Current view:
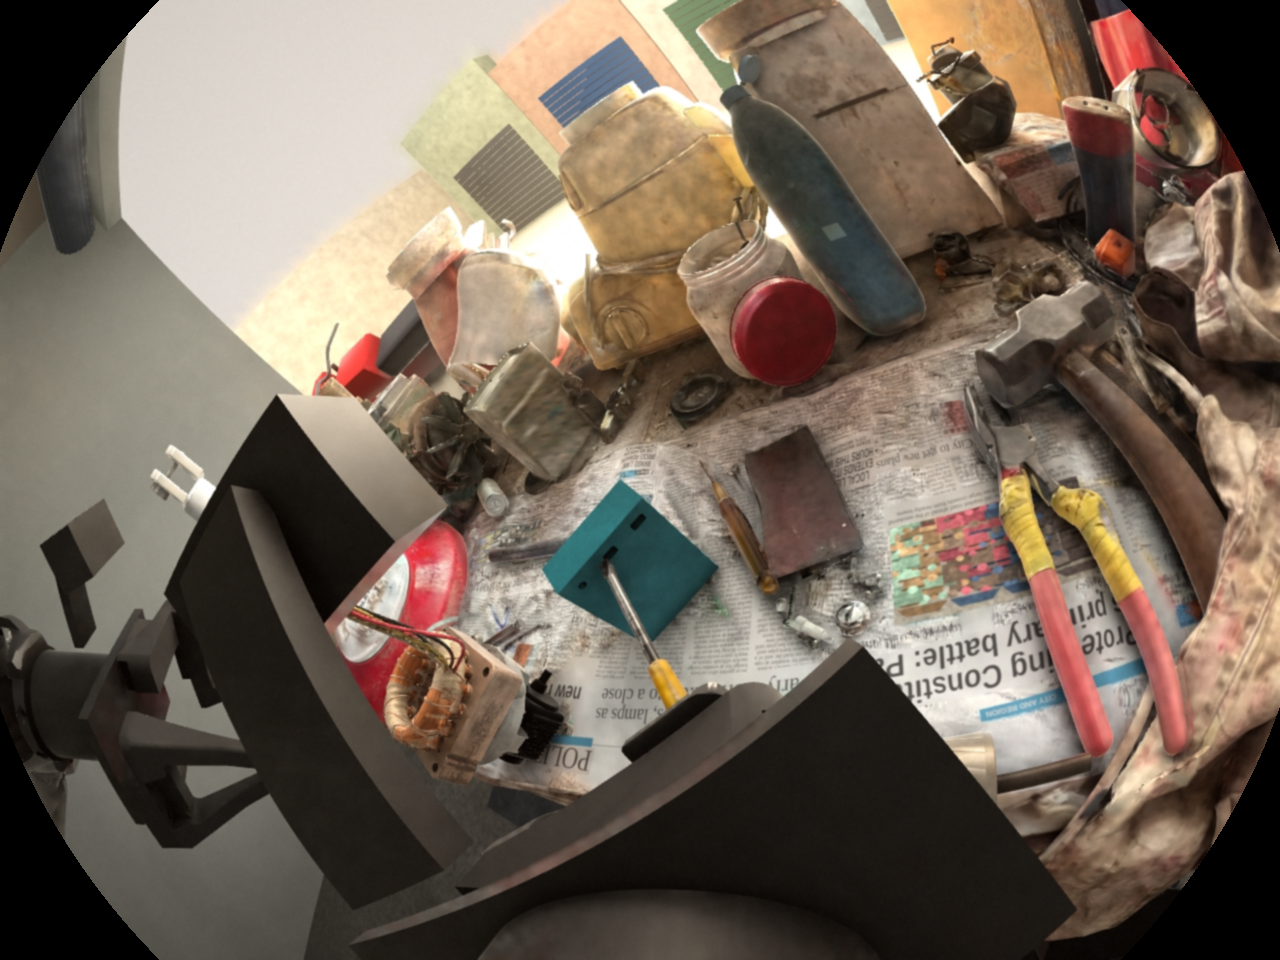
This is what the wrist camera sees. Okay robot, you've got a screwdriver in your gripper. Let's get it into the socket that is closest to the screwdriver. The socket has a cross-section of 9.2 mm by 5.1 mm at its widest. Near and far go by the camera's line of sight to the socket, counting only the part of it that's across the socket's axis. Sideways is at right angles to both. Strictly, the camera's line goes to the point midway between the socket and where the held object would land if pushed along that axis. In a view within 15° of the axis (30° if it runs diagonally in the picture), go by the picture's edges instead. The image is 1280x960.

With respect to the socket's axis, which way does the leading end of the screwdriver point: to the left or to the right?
right
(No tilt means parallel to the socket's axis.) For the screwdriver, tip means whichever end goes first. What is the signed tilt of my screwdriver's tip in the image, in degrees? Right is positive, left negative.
7.2°
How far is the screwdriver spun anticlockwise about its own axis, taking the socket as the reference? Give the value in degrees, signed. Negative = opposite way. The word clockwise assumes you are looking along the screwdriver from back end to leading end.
-7.4
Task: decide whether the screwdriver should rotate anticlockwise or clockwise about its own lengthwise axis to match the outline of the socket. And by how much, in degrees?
7.4° anticlockwise
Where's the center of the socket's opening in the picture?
(610, 554)
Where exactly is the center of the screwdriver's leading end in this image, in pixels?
(603, 561)
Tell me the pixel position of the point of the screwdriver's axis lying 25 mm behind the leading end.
(620, 591)
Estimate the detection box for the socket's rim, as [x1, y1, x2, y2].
[601, 544, 619, 563]
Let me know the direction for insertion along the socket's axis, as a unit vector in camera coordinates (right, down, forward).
[-0.48, -0.36, 0.80]
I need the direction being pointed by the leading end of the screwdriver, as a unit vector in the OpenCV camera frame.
[-0.37, -0.43, 0.82]
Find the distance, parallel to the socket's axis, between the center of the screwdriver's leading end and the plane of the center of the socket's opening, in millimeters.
2 mm
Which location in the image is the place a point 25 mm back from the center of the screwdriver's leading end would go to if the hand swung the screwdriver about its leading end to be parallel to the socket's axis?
(626, 587)
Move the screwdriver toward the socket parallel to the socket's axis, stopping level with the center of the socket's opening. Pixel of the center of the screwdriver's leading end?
(601, 559)
